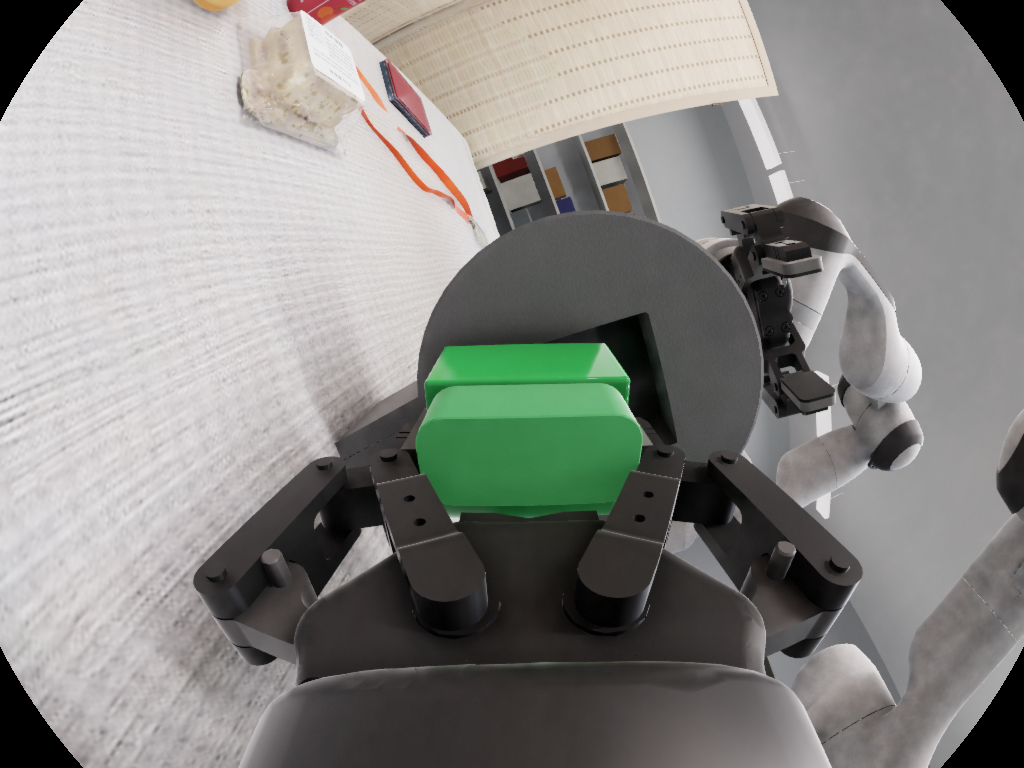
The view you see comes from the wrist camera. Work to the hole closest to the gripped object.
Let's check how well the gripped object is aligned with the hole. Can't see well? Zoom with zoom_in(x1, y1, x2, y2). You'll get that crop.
zoom_in(320, 70, 890, 640)
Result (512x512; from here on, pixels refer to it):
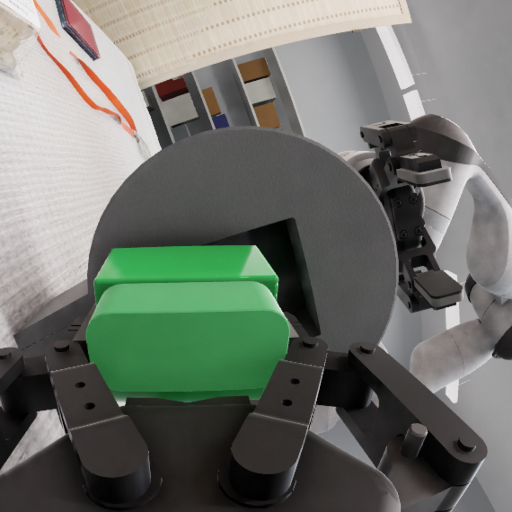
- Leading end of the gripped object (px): [185, 313]
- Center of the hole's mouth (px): [247, 298]
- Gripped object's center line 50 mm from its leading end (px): [188, 379]
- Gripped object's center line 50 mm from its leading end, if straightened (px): [172, 375]
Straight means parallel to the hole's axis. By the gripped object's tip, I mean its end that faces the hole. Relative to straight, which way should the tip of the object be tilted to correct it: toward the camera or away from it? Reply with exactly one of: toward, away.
away
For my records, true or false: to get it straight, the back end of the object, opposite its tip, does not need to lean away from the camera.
True
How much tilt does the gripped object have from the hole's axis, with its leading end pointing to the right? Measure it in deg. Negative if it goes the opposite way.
-6
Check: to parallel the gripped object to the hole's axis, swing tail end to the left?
Yes
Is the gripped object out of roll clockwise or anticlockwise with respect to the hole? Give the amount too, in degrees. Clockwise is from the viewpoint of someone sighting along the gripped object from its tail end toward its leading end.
Clockwise, 19°
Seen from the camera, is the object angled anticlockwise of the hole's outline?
No
